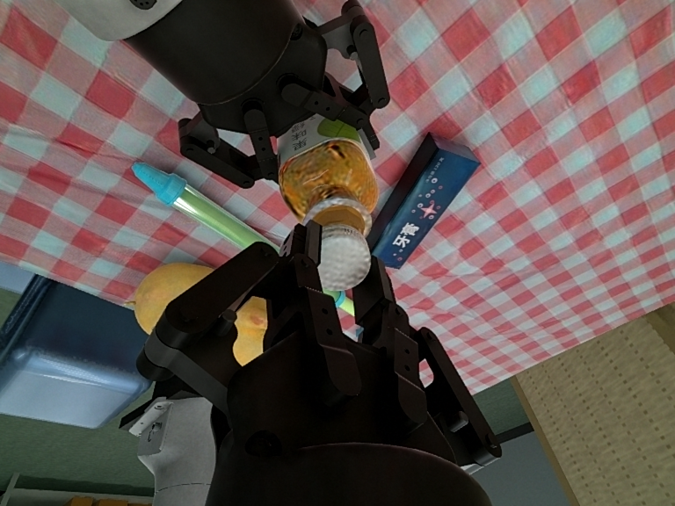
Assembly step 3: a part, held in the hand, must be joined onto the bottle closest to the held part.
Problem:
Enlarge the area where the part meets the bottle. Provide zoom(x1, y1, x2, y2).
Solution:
zoom(280, 200, 390, 310)
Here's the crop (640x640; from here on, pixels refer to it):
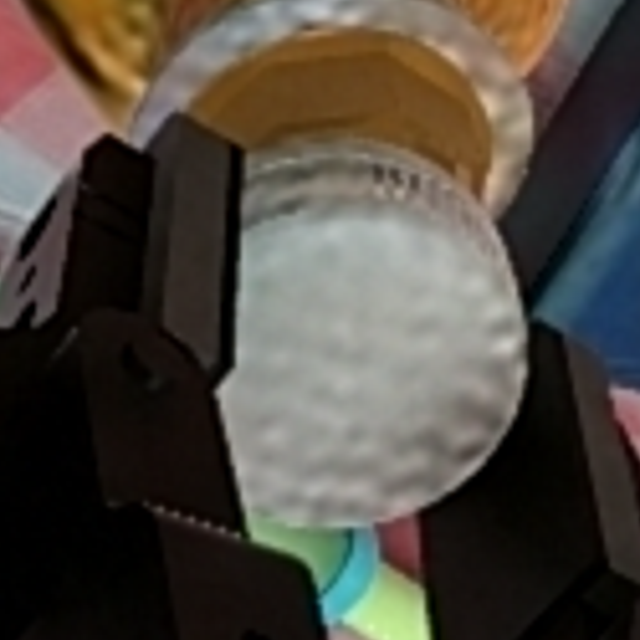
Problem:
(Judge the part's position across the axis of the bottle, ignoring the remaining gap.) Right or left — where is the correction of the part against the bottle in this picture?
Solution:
Right
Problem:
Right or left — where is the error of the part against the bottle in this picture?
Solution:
Left
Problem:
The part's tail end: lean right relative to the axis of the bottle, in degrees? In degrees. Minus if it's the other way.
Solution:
-1
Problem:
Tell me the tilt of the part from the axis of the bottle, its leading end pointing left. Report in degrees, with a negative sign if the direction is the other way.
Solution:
-1
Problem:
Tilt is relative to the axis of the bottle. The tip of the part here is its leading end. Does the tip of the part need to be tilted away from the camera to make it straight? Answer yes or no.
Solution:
no
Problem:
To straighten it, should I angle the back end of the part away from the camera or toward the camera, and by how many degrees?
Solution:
Away from the camera, 15 degrees
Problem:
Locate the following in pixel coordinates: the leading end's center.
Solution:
(325, 303)
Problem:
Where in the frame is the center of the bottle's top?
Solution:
(344, 227)
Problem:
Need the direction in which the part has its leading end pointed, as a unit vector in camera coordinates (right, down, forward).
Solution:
[-0.08, -0.50, 0.87]
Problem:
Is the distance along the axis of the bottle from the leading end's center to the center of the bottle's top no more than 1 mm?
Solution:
no
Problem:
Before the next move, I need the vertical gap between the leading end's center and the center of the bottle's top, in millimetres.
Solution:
10.3 mm
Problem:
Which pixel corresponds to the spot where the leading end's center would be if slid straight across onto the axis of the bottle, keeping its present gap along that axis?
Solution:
(358, 299)
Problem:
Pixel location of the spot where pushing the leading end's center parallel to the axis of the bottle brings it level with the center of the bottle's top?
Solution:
(313, 231)
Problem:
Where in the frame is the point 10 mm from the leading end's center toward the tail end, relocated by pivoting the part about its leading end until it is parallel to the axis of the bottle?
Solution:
(338, 379)
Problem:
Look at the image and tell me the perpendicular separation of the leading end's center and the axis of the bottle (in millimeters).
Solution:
3.2 mm
